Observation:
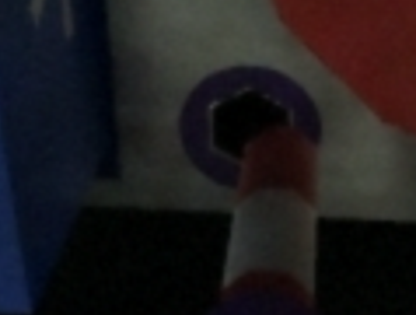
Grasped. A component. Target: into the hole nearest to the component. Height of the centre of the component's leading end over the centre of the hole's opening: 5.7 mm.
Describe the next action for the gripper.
Move the component 8 mm left and 3 mm away from the camera. Then push it straight in.
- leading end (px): (283, 138)
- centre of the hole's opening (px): (249, 131)
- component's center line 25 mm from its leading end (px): (277, 202)
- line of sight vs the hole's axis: 29°
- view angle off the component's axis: 31°
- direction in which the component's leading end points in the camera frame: [0.07, -0.55, 0.83]
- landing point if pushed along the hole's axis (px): (284, 126)
